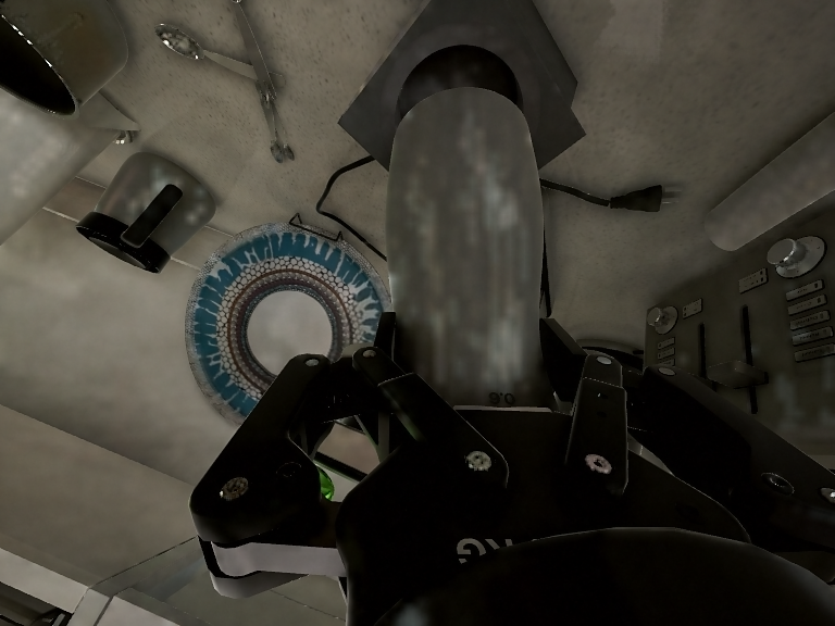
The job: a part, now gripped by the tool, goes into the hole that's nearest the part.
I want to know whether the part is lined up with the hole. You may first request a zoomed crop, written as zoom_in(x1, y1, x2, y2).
zoom_in(170, 0, 690, 520)
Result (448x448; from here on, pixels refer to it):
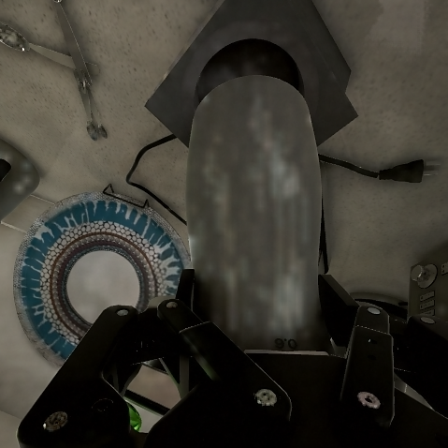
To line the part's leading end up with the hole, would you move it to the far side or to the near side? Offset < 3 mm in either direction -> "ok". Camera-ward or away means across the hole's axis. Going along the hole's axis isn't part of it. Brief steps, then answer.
Leading end at (249, 127), hole at (247, 107)
Gap along the axis ≈ 36.4 mm
Pushed straight in, it lands at (248, 107)
Its miss has a component of 0.6 px to the far side
Scale that way ≈ 1.37 px/mm
Offset = 0.6 / 1.37 = 0.4 mm
Answer: ok
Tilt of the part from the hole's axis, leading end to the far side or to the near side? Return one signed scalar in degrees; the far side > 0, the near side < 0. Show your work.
If it were straight, the part would be seen about 22° from end-on
It's seen about 45° from end-on
Its back end leans 45 - 22 = 23° to the far side, so its leading end points to the near side
Answer: -23
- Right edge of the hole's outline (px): (304, 100)
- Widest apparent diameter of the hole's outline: 122 px
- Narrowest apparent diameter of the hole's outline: 109 px
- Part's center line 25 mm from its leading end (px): (250, 156)
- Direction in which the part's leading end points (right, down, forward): [0.02, -0.94, 0.33]
